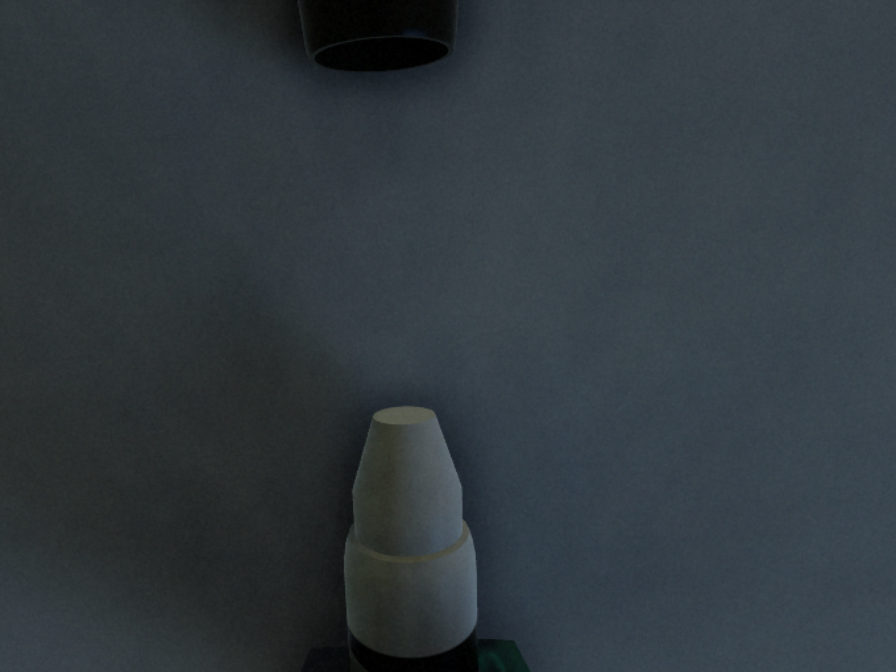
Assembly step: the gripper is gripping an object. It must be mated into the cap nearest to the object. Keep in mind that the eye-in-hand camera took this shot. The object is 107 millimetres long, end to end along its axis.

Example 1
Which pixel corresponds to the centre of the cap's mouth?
(381, 56)
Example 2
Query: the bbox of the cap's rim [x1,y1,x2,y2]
[314, 37, 448, 71]
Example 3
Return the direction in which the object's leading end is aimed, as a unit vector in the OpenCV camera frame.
[-0.04, -0.98, -0.21]
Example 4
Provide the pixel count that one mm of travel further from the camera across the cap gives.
2.2
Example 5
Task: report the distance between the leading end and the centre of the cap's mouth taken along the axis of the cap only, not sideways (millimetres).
41.4
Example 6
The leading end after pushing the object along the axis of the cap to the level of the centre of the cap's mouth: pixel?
(383, 50)
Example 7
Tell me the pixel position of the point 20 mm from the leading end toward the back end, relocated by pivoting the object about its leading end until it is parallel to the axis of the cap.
(411, 548)
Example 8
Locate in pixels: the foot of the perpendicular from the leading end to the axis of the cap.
(401, 408)
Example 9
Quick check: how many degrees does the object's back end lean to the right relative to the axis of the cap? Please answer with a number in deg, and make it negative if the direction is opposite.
-1
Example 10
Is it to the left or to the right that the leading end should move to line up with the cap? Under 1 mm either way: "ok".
ok
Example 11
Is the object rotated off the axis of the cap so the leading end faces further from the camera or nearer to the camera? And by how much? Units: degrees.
5° further
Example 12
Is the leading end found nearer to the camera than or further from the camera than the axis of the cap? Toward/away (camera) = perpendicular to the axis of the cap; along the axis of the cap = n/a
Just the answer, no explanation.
nearer
